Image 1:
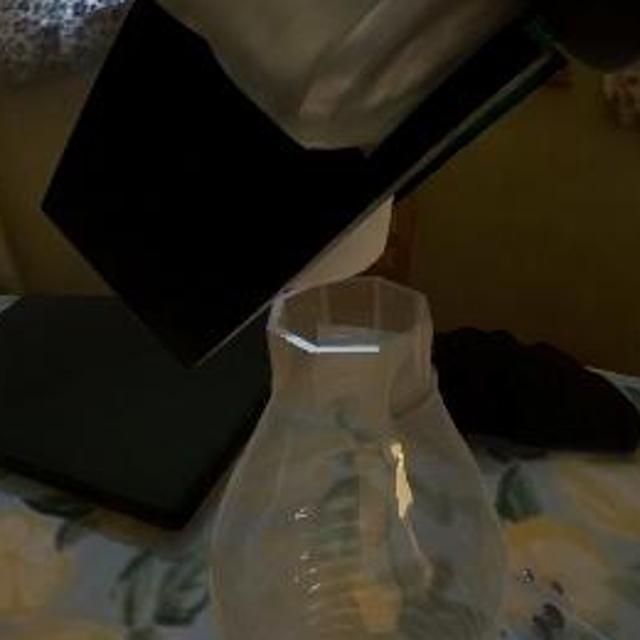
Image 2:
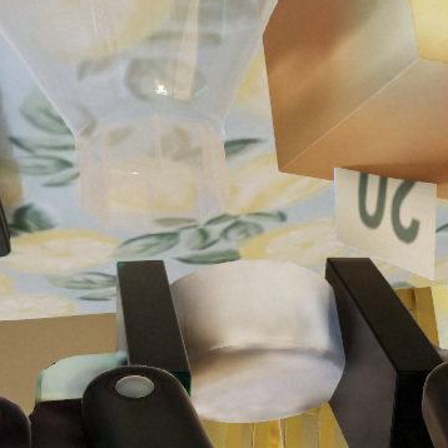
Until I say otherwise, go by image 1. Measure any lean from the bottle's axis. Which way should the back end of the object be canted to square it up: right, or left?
It should be canted left.
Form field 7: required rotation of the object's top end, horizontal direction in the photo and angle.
Left, 9.8°
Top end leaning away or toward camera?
toward
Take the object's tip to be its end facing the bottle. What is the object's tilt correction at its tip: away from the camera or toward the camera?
The tip needs 3.4° toward the camera.
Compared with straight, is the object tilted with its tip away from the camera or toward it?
It's tilted with its tip away from the camera.
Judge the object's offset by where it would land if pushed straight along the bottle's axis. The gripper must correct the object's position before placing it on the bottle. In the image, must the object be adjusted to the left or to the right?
To the right
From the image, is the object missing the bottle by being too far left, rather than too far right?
Yes
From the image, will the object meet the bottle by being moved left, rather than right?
No
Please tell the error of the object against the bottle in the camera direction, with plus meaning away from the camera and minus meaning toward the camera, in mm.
-8.6 mm
